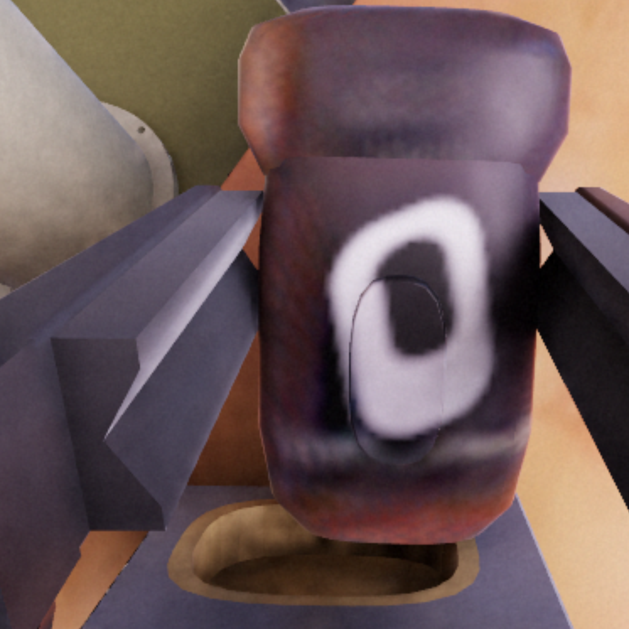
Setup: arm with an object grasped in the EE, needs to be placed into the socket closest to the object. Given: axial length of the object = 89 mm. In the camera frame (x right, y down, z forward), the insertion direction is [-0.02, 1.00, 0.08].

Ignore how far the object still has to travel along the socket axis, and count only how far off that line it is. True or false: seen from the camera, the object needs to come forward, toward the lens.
True
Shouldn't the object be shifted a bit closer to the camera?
Yes
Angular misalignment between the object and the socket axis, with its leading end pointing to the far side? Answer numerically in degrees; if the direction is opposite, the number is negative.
1.3
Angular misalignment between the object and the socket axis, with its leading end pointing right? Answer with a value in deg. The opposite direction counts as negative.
-0.5
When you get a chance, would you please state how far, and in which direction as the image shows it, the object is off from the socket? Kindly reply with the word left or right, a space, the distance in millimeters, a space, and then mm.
right 11.4 mm
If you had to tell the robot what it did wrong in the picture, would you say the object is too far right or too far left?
I'd say it's too far right.
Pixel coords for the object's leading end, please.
x=391, y=521
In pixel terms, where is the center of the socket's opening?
x=327, y=544
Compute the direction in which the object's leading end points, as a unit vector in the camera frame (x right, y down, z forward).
[-0.03, 0.99, 0.10]
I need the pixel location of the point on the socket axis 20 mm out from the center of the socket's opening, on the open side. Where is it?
x=328, y=432
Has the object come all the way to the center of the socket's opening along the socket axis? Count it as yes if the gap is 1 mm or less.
yes
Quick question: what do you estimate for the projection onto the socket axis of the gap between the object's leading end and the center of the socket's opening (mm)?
0.4 mm
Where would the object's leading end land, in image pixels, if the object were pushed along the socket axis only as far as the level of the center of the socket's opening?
x=391, y=523
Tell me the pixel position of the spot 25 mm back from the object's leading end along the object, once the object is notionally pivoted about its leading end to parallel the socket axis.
x=394, y=389
